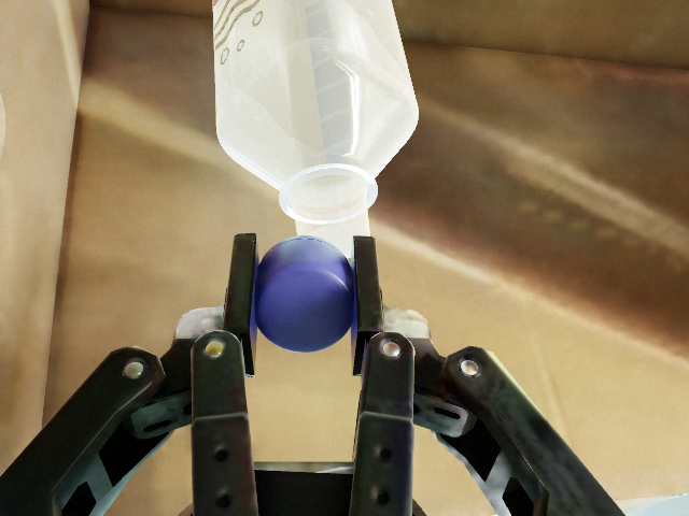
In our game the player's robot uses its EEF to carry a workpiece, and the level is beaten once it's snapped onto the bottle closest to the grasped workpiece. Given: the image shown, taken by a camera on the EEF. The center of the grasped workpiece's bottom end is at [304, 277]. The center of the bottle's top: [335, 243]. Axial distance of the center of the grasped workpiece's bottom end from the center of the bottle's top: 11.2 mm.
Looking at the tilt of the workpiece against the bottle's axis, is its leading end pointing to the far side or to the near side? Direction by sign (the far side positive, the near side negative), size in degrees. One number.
37
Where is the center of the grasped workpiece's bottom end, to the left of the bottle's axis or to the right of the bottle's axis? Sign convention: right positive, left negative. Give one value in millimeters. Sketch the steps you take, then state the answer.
Leading end at [304, 277], bottle at [335, 243]
Gap along the axis ≈ 11.2 mm
Pushed straight on, it lands at [301, 246]
Its miss has a component of 34.0 px left
Scale that way ≈ 3.14 px/mm
Offset = 34.0 / 3.14 = 10.8 mm
So: -10.8
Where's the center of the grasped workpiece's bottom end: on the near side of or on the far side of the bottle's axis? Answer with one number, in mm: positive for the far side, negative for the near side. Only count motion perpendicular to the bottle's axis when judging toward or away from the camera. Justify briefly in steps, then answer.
Leading end at [304, 277], bottle at [335, 243]
Gap along the axis ≈ 11.2 mm
Pushed straight on, it lands at [301, 246]
Its miss has a component of 1.1 px to the near side
Scale that way ≈ 1.58 px/mm
Offset = 1.1 / 1.58 = 0.7 mm
So: -0.7
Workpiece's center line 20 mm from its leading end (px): [304, 308]
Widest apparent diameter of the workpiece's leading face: 95 px
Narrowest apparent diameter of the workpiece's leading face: 85 px
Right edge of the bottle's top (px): [371, 239]
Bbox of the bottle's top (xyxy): [299, 224, 370, 261]
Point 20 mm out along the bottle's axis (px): [343, 299]
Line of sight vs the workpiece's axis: 25°
